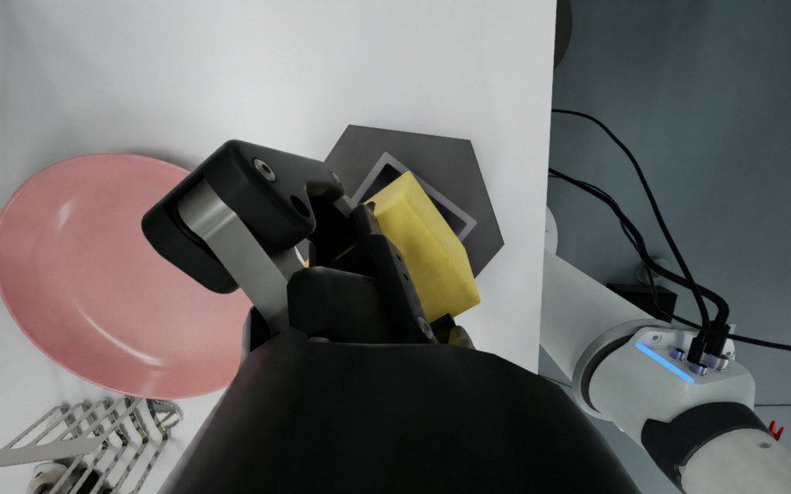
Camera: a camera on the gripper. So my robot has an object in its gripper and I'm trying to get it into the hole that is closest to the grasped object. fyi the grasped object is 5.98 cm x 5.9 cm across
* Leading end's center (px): (398, 237)
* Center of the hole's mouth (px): (398, 234)
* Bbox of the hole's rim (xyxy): [327, 162, 467, 297]
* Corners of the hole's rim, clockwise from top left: (386, 162), (467, 223), (407, 297), (327, 245)
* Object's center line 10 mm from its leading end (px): (397, 243)
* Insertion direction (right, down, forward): [-0.08, -0.32, 0.94]
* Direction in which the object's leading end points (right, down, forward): [0.07, -0.39, 0.92]
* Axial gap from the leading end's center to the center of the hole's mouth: 8 mm
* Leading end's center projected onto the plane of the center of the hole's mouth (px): (397, 233)
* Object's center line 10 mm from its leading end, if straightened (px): (400, 242)
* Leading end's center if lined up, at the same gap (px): (399, 238)

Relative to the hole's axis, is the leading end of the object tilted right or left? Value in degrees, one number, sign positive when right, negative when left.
+10

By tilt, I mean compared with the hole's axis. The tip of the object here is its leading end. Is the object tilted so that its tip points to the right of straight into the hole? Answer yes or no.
yes

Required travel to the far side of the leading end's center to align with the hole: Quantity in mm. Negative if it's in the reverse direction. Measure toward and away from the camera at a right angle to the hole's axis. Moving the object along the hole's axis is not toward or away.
+1

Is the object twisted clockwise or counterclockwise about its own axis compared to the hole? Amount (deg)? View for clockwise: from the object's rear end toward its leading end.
16 degrees clockwise
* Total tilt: 10 degrees
